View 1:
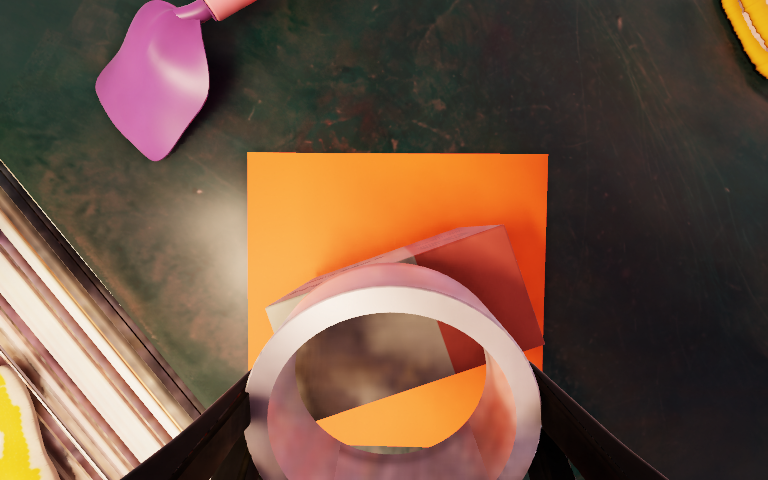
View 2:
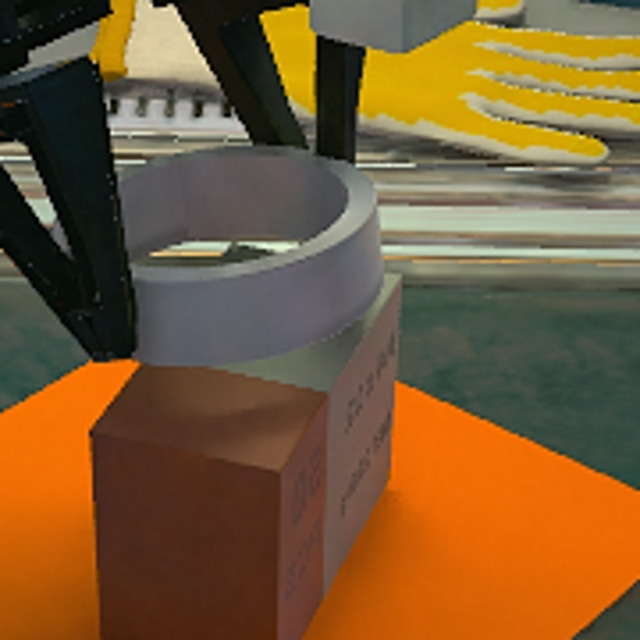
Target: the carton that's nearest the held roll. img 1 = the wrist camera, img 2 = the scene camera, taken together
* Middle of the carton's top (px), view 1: (404, 326)
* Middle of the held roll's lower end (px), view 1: (390, 373)
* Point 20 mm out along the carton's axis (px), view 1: (407, 347)
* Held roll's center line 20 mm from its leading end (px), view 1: (391, 417)
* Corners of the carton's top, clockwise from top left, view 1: (262, 307), (505, 222), (547, 345), (306, 426)
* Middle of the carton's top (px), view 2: (253, 347)
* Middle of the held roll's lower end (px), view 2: (224, 291)
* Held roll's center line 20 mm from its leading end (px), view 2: (215, 223)
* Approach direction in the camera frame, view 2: [-0.03, 0.75, 0.66]
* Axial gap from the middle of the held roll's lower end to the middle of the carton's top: 9 mm
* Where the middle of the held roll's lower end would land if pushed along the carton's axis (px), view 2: (224, 320)
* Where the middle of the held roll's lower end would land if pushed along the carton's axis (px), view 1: (390, 362)
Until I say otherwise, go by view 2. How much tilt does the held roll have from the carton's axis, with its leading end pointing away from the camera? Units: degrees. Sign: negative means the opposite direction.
-5
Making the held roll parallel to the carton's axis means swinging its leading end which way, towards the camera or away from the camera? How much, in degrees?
Away, 5°
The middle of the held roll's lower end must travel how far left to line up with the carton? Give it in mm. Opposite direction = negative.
-8
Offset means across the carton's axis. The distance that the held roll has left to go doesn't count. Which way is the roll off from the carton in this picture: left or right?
left
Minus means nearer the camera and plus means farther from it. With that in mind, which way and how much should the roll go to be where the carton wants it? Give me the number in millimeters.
-14 mm
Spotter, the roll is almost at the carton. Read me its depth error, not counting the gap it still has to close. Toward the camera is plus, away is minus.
-14 mm
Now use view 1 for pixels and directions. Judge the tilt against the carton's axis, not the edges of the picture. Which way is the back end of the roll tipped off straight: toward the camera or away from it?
The back end is tipped away from the camera.
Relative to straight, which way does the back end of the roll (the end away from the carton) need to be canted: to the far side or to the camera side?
Camera side
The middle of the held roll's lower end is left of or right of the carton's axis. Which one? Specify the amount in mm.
Left, 7 mm
